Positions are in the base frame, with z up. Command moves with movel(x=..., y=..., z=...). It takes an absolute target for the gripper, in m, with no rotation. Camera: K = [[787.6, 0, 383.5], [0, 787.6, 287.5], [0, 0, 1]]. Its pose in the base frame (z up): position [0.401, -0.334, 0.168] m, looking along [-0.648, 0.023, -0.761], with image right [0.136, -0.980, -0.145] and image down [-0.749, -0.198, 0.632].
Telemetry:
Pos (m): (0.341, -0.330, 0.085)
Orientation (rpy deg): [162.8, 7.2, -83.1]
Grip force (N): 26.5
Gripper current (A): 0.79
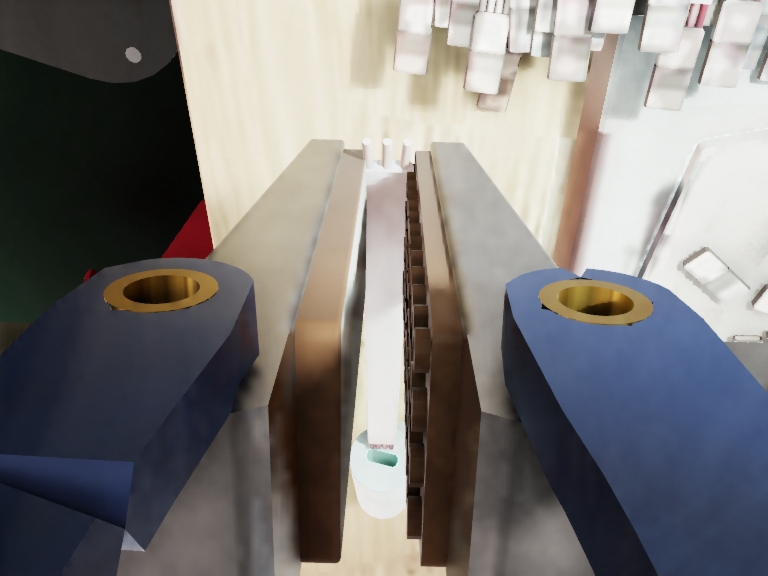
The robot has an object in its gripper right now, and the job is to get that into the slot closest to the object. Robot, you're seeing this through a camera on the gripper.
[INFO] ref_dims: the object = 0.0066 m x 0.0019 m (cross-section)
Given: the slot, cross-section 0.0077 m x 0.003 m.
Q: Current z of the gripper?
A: 0.085
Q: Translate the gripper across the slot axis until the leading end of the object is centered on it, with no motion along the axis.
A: movel(x=0.340, y=-0.330, z=0.087)
